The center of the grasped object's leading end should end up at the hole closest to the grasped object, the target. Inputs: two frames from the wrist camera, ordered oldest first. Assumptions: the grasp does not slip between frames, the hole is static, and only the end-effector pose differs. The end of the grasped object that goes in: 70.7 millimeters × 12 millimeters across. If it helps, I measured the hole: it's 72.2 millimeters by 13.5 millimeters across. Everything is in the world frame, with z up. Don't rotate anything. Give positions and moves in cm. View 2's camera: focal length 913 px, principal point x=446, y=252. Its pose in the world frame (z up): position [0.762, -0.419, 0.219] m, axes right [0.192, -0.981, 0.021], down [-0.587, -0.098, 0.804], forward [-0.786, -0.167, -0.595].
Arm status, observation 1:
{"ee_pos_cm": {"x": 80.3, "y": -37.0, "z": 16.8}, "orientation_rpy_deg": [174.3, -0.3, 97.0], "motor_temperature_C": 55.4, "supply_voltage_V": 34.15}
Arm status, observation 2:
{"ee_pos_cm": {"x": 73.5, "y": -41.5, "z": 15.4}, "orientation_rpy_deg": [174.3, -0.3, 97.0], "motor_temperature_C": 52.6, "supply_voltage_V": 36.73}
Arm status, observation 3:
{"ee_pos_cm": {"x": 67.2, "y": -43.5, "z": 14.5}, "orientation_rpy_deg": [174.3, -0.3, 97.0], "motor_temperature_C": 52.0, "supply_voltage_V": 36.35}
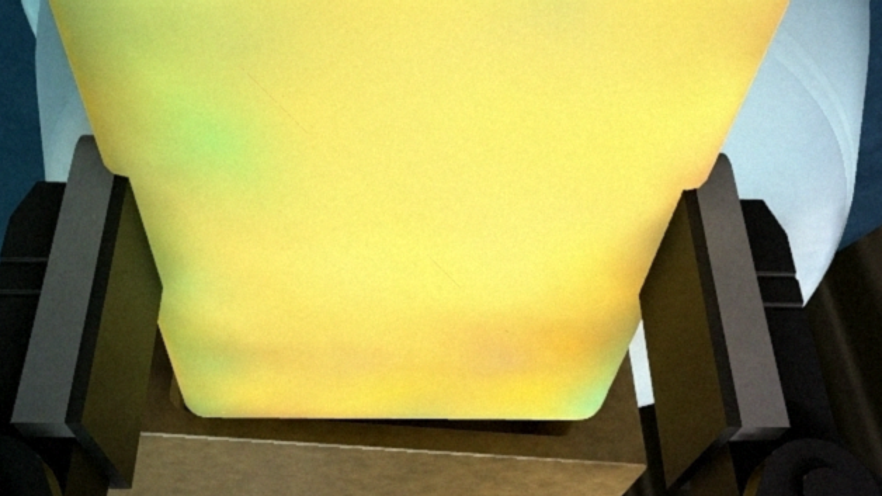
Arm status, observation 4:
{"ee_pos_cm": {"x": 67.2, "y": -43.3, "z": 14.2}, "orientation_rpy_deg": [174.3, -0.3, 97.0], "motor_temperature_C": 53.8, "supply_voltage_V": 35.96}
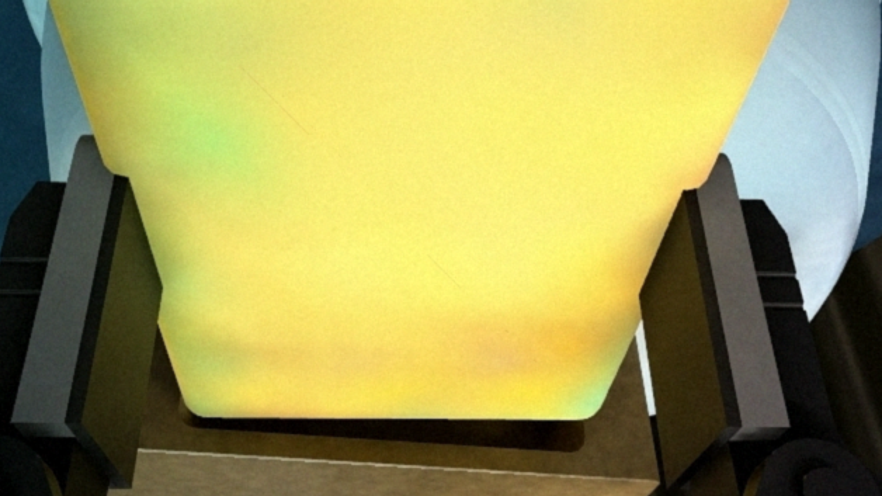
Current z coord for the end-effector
14.2 cm
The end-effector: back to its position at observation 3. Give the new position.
{"x": 67.2, "y": -43.5, "z": 14.5}
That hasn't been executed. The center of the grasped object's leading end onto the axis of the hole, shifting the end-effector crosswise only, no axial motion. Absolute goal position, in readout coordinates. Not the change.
{"x": 67.2, "y": -43.3, "z": 14.2}
